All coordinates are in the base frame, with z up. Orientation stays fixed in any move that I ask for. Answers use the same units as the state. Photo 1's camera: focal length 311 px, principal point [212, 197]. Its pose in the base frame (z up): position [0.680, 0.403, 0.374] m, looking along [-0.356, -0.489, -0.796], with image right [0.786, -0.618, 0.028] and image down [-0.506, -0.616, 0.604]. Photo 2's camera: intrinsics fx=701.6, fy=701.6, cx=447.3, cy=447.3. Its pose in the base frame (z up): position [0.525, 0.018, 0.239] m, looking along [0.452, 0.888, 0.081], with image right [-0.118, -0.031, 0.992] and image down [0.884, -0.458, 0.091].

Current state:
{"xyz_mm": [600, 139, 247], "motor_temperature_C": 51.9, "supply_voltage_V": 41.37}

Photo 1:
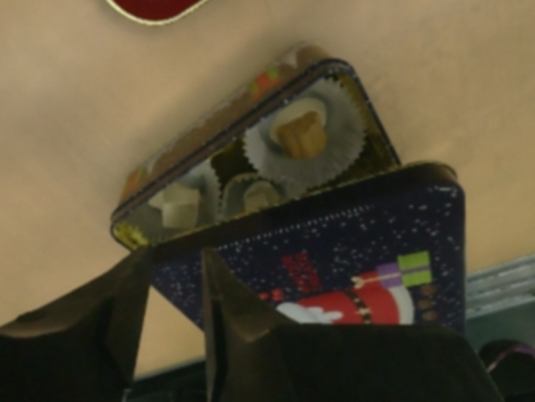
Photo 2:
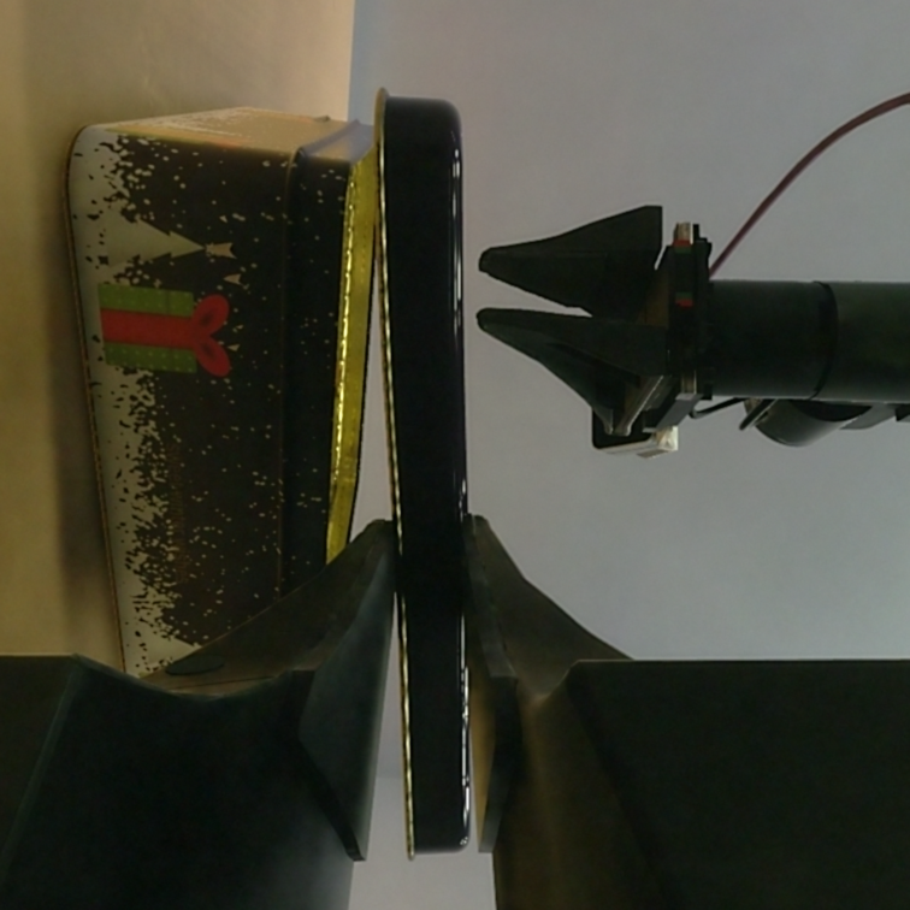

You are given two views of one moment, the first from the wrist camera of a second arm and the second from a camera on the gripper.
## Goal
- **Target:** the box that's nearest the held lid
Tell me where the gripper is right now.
[600, 139, 247]
